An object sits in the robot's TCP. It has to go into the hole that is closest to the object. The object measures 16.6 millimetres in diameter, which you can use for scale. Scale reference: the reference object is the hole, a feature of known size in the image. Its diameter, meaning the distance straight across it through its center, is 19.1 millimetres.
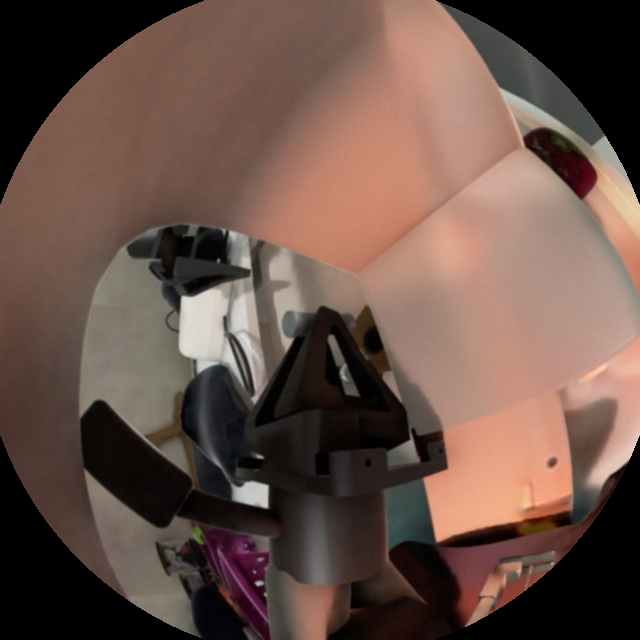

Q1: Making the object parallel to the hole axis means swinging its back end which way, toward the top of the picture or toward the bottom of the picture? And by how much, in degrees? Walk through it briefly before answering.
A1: Leading end at (347, 324)
50 mm back along its center line: (288, 324)
If it were straight, that would be at (288, 317)
The difference has a component of 7.1 px toward the bottom of the picture
At about 1.71 px/mm, that's 7.1 / 1.71 = 4.2 mm
Its back end leans asin(4.2 / 50) = 5° that way, so its leading end points toward the top of the picture
So: Up, 5°

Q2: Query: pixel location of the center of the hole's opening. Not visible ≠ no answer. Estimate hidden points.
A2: (373, 340)

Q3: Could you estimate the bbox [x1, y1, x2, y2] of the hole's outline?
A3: [364, 328, 383, 352]

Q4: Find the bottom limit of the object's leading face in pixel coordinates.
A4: (347, 335)

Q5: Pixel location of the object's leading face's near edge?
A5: (356, 324)

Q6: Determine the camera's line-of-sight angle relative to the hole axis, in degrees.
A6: 36°

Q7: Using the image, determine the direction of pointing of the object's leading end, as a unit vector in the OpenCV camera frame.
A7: [0.76, 0.01, 0.65]

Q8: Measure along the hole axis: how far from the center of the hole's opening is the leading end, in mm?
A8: 31.0 mm

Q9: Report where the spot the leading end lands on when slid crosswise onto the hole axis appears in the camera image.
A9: (348, 339)

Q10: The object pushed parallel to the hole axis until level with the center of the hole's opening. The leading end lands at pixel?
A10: (373, 327)
